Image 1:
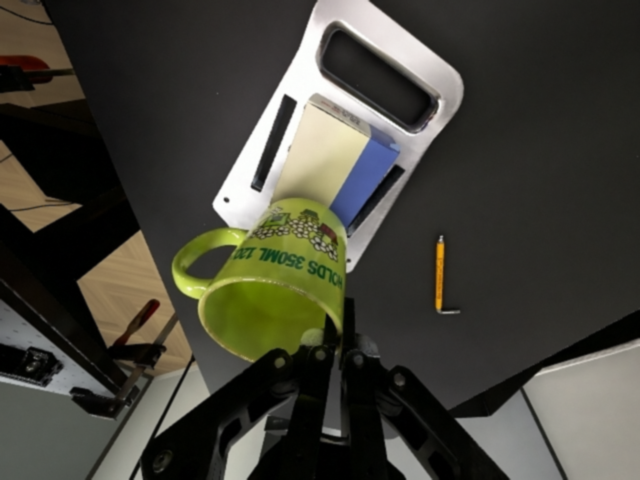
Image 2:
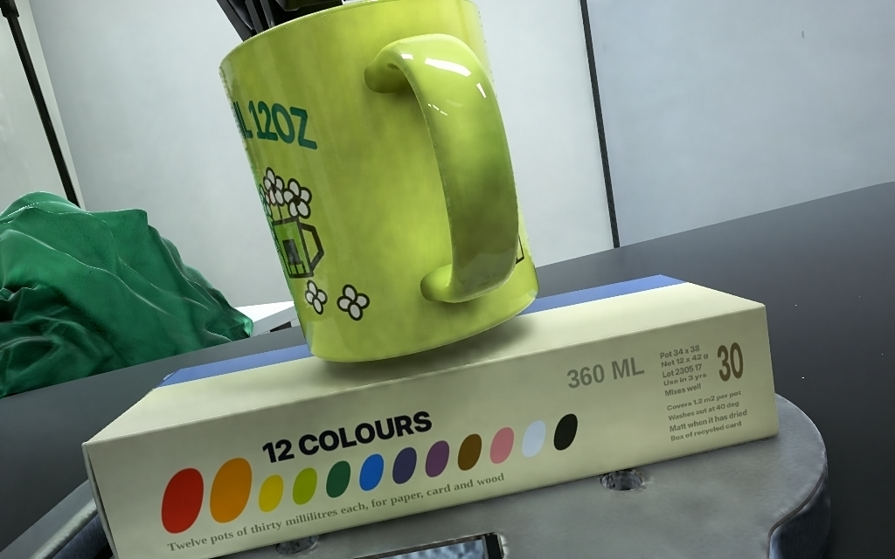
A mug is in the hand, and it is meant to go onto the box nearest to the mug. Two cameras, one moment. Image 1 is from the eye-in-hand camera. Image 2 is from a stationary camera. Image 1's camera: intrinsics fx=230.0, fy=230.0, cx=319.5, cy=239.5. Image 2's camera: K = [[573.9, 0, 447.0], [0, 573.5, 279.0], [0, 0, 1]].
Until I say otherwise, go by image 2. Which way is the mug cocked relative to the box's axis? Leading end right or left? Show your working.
Leading end at (424, 317)
50 mm back along its center line: (388, 180)
If it were straight, that would be at (398, 178)
The difference has a component of 10.2 px left
At about 2.9 px/mm, that's 10.2 / 2.9 = 3.5 mm
Its tail end leans asin(3.5 / 50) = 4° that way, so its leading end points right
Final answer: Right
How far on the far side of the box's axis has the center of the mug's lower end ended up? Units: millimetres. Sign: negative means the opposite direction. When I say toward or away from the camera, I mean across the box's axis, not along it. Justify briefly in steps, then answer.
Image 2: leading end at (424, 317), box at (427, 341)
Image 1: leading end at (301, 239), box at (300, 231)
Let g be the gap along the axis, d the offset away from image 2's camera, and s the offset to the right in image 2
s ≈ 0.6 mm
In image 2 it looks 8.9 mm out along the axis: 0.97 g + 0.25 d = 8.9
In image 1 it looks 3.2 mm across the axis (right is positive): 0.99 d - 0.14 s = 3.2
Solving: g = 8.3 mm, d = 3.3 mm
Final answer: +3.3
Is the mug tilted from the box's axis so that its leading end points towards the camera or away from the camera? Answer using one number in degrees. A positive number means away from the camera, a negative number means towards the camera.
+2
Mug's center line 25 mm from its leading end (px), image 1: (295, 256)
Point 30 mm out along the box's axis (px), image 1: (293, 253)
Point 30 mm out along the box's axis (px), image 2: (411, 259)
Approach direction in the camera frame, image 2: [0.18, 0.97, 0.15]
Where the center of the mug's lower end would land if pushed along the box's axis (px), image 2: (429, 339)
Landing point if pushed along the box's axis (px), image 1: (303, 233)
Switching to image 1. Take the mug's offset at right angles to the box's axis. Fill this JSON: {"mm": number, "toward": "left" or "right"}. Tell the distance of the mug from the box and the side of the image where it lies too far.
{"mm": 3.2, "toward": "right"}
